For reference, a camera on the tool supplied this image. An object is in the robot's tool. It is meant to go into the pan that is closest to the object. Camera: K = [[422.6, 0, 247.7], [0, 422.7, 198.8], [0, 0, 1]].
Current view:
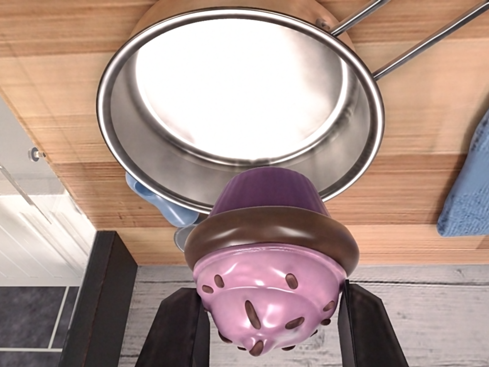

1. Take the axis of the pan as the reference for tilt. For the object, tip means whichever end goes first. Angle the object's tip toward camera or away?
away
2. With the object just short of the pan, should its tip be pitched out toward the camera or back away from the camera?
Back away from the camera
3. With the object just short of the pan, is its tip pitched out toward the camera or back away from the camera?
Out toward the camera
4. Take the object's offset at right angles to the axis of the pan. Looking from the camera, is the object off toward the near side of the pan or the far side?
Far side
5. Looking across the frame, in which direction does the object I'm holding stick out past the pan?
To the right.
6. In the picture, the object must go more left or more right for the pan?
More left
